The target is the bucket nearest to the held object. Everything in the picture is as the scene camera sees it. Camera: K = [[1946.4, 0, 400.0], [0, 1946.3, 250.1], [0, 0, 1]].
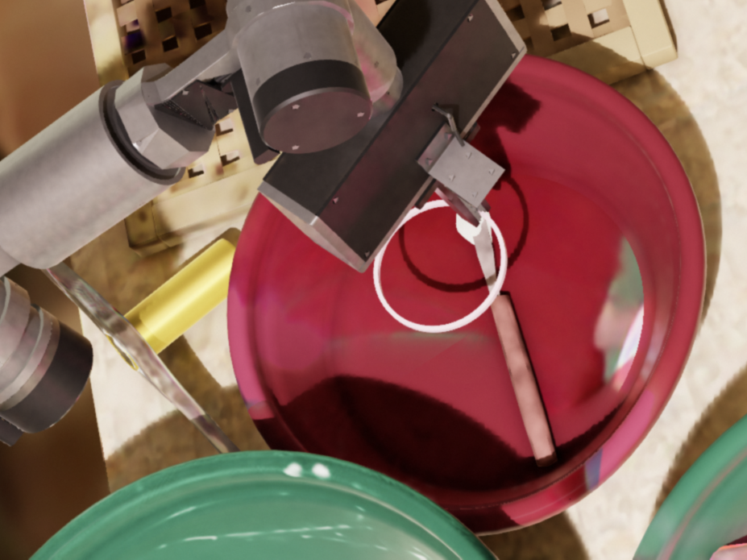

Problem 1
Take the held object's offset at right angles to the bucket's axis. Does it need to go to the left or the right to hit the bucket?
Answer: right

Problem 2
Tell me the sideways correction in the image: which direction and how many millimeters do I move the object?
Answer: Right, 9 mm

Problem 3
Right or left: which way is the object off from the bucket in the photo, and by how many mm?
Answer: Left, 9 mm

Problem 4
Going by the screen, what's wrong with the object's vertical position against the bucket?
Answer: It's high

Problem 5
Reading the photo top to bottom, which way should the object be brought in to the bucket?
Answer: Toward the bottom

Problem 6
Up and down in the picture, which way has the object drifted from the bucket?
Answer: Up
